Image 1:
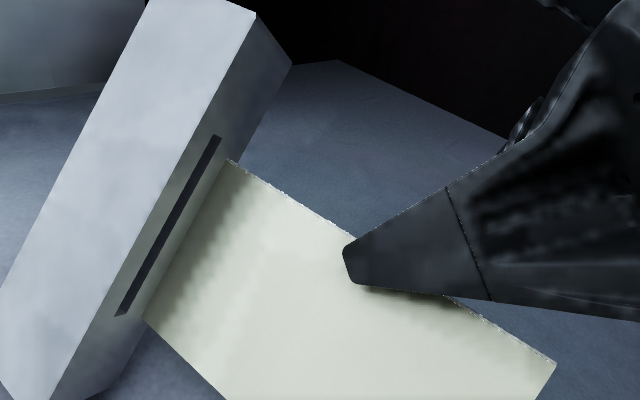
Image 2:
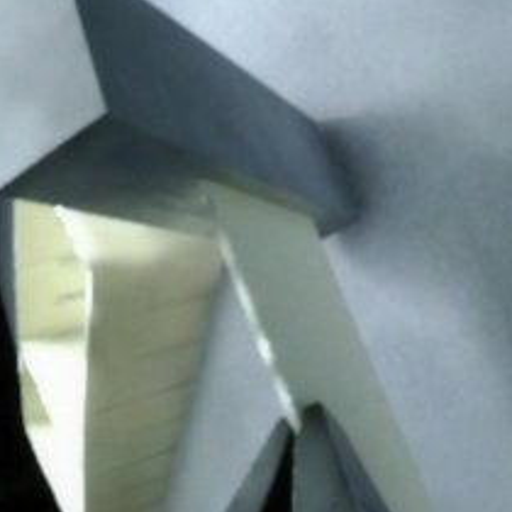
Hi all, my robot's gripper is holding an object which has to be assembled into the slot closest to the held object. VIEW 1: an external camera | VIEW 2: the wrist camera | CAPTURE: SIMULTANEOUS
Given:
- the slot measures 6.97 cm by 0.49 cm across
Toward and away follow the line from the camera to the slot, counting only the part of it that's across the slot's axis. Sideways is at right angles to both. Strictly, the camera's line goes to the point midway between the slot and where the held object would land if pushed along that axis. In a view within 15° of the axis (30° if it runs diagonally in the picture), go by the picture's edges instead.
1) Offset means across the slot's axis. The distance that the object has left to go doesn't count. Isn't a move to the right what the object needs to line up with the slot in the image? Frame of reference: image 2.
No
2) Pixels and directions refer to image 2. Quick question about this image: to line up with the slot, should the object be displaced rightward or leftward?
It should be displaced leftward.
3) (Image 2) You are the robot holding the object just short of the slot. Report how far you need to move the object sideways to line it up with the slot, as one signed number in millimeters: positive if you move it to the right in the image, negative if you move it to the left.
-11.2 mm
